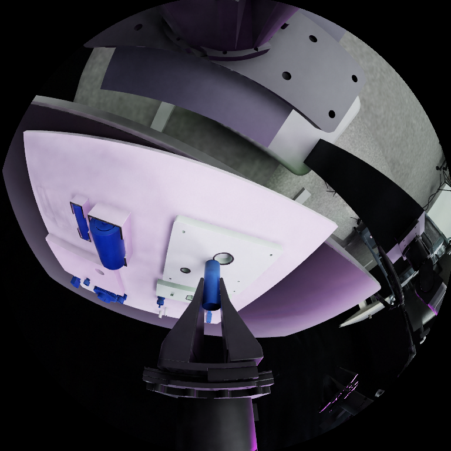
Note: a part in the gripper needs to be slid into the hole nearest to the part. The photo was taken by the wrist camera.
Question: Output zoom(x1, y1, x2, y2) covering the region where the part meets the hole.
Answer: zoom(170, 240, 270, 340)
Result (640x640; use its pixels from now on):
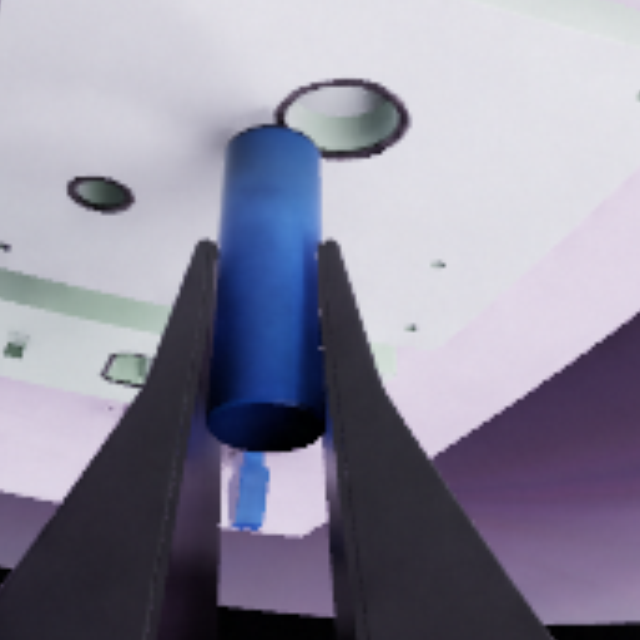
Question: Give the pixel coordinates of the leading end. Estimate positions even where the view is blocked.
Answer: (272, 156)
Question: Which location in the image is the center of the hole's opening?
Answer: (342, 121)
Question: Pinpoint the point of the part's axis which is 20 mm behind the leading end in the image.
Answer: (269, 253)
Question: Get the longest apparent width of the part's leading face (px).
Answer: 97
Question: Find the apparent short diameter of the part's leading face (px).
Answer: 66
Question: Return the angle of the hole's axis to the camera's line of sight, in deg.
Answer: 53
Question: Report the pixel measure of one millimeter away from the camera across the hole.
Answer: 3.7
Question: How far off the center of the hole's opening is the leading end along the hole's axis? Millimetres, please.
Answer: 2.4 mm
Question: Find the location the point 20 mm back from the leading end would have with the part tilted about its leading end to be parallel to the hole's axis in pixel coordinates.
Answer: (267, 263)
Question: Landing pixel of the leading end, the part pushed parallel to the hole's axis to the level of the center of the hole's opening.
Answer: (272, 144)
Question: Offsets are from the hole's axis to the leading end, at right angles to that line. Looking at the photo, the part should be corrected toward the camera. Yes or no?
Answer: Yes
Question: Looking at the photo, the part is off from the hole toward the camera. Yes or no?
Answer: No
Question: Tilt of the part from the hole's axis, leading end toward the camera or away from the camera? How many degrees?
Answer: 8° away
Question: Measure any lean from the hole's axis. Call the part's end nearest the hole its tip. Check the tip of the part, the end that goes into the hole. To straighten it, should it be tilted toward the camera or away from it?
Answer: Toward the camera
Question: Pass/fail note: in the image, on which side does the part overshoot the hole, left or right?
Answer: Left
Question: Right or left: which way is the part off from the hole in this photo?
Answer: It's off to the left.
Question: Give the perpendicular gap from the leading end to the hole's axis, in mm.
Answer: 13.1
